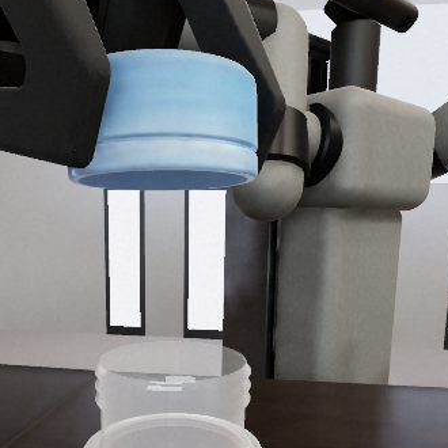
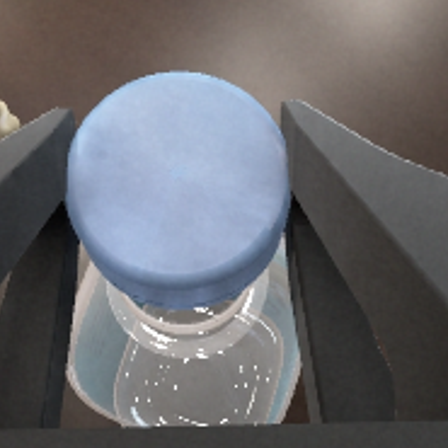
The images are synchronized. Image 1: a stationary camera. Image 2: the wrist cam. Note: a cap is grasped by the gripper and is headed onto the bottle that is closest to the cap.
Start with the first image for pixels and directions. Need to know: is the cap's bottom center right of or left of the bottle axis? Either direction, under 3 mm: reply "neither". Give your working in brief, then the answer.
Bottom at [163, 181], bottle at [173, 361]
Gap along the axis ≈ 30.5 mm
Pushed straight on, it lands at [163, 360]
Its miss has a component of 9.6 px left
Scale that way ≈ 5.72 px/mm
Offset = 9.6 / 5.72 = 1.7 mm
=> neither
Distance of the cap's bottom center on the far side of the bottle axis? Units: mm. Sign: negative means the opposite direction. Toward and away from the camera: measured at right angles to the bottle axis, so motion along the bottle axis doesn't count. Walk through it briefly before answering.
The first image: bottom at [163, 181], bottle at [173, 361]
The second image: bottom at [181, 206], bottle at [183, 252]
Let g be the gap along the axis, d the offset away from the first image's camera, and s the offset to the right in the first image
s ≈ -1.7 mm
In the first image it looks 29.6 mm out along the axis: 0.96 g + 0.28 d = 29.6
In the second image it looks 6.7 mm out along the axis: 0.28 g - 0.74 d + 0.61 s = 6.7
Solving: g = 30.5 mm, d = 1.1 mm
=> 1.1
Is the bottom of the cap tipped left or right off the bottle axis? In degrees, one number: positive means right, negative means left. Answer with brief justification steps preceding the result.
Bottom at [163, 181]
10 mm back along its center line: [162, 118]
If it were straight, that would be at [163, 118]
The difference has a component of 1.6 px left
At about 6.18 px/mm, that's 1.6 / 6.18 = 0.3 mm
Its upper end leans asin(0.3 / 10) = 2° that way, so its bottom points right
=> 2
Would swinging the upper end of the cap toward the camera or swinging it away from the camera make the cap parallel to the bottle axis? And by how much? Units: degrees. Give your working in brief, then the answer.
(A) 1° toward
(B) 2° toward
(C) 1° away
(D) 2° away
Bottom at [163, 181]
10 mm back along its center line: [162, 118]
If it were straight, that would be at [163, 118]
The difference has a component of 0.5 px away from the camera
At about 1.25 px/mm, that's 0.5 / 1.25 = 0.4 mm
Its upper end leans asin(0.4 / 10) = 2° that way, so its bottom points toward the camera
=> B
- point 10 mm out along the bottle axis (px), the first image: [173, 305]
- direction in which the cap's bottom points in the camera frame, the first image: [0.02, 0.99, 0.14]
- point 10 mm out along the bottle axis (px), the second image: [181, 235]
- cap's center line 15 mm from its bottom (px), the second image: [177, 174]
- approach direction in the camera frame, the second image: [0.05, 0.43, 0.90]
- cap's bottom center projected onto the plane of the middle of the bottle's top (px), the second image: [188, 262]
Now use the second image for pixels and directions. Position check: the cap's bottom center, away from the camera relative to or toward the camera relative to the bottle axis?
toward
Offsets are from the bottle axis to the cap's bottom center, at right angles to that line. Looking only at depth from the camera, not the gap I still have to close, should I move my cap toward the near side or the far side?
Toward the far side.
